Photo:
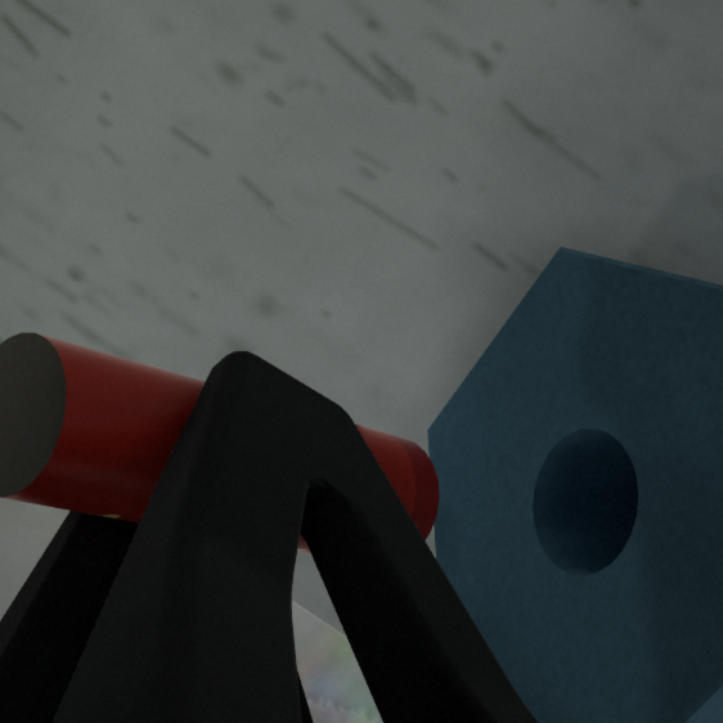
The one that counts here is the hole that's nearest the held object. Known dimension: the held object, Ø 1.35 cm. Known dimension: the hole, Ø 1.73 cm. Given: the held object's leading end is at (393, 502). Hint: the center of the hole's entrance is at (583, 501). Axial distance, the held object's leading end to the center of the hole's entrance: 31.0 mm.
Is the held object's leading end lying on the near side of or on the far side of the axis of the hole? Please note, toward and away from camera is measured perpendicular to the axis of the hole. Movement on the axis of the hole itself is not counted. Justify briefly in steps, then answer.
Leading end at (393, 502), hole at (583, 501)
Gap along the axis ≈ 31.0 mm
Pushed straight in, it lands at (608, 530)
Its miss has a component of 27.9 px to the near side
Scale that way ≈ 6.15 px/mm
Offset = 27.9 / 6.15 = 4.5 mm
Answer: Near side
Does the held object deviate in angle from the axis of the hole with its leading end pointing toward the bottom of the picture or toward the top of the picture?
Down
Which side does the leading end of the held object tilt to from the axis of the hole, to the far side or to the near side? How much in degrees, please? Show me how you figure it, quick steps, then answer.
Leading end at (393, 502)
30 mm back along its center line: (185, 454)
If it were straight, that would be at (138, 470)
The difference has a component of 36.1 px to the near side
At about 5.06 px/mm, that's 36.1 / 5.06 = 7.1 mm
Its rear end leans asin(7.1 / 30) = 14° that way, so its leading end points to the far side
Answer: 14° to the far side
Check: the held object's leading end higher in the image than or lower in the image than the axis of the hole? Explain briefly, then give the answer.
Leading end at (393, 502), hole at (583, 501)
Gap along the axis ≈ 31.0 mm
Pushed straight in, it lands at (608, 530)
Its miss has a component of 25.2 px toward the bottom of the picture
Scale that way ≈ 8.59 px/mm
Offset = 25.2 / 8.59 = 2.9 mm
Answer: Lower
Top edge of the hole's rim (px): (592, 428)
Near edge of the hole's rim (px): (637, 508)
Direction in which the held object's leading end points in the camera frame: [0.68, 0.21, 0.70]
